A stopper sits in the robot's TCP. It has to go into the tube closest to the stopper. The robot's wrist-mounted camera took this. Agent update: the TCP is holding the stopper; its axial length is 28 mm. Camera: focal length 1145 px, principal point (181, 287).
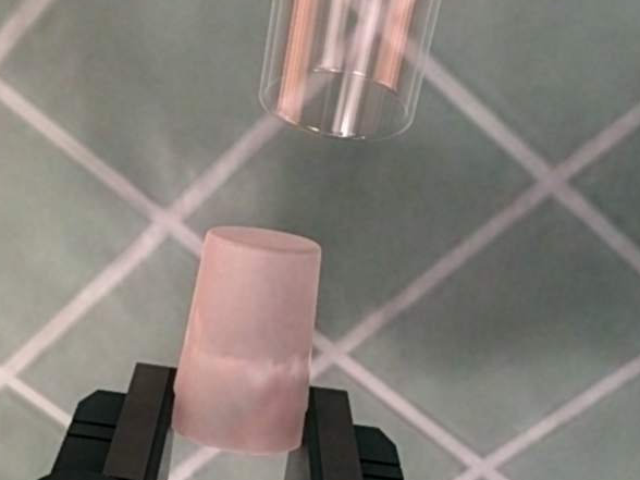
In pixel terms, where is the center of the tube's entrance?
(335, 105)
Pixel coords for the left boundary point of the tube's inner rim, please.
(265, 93)
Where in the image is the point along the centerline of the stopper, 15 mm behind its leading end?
(248, 342)
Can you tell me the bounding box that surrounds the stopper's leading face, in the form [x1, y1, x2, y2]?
[206, 225, 322, 250]
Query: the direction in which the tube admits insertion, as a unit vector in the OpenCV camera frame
[0.09, -0.81, -0.58]
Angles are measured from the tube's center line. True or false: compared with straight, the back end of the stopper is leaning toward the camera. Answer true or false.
true
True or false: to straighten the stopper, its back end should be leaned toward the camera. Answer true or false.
false
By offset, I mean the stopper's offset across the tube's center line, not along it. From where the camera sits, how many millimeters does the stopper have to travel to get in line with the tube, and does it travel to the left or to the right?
6.2 mm, to the right
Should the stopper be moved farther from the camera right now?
Yes
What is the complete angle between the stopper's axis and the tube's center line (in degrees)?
23
